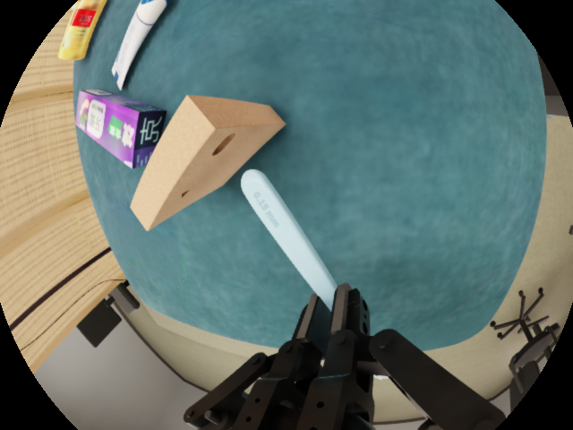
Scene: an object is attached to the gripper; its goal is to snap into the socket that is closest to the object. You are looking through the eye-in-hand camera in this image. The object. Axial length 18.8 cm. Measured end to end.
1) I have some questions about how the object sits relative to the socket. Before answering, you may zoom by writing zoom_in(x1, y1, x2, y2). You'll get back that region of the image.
zoom_in(160, 100, 320, 260)
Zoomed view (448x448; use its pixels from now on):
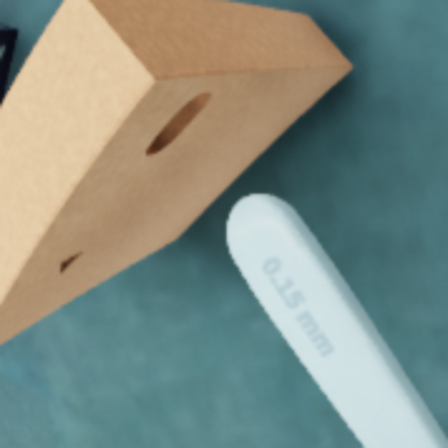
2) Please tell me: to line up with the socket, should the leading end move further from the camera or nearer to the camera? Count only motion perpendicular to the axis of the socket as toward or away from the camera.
nearer
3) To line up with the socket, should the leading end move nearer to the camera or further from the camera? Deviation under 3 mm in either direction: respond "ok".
nearer
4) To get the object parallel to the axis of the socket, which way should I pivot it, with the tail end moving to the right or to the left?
right
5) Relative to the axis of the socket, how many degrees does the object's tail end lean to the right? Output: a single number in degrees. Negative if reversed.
-7
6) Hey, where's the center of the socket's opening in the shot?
(178, 124)
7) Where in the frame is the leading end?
(241, 199)
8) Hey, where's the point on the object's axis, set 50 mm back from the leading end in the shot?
(389, 425)
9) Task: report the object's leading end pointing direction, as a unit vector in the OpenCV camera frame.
[-0.54, -0.83, -0.15]
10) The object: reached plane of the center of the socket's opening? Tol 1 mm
no
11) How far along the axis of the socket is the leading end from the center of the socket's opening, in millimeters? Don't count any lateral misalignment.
16.4 mm
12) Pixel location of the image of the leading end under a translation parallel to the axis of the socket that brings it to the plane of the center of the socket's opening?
(185, 132)
